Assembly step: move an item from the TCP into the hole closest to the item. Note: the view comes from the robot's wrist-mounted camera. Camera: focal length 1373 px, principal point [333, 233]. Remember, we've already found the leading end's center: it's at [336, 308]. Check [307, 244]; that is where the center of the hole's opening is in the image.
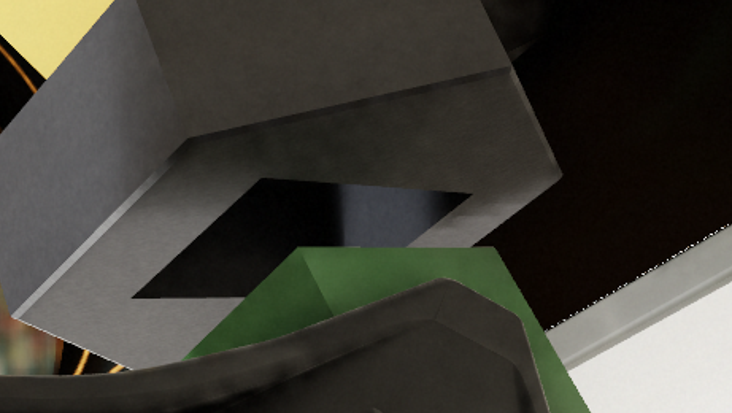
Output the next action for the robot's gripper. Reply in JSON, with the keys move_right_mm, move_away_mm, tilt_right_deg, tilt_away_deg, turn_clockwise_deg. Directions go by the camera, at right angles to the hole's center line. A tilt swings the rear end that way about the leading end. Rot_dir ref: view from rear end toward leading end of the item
{"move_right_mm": -0.5, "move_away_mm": 13.0, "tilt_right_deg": -5, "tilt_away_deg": 1, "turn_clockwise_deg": -2}
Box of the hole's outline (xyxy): [130, 177, 473, 298]
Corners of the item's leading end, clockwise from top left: [165, 374], [297, 246], [494, 247], [367, 356]
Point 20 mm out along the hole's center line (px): [360, 377]
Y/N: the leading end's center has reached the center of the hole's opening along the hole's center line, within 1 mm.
No
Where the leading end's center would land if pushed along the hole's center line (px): [296, 206]
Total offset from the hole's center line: 13.0 mm
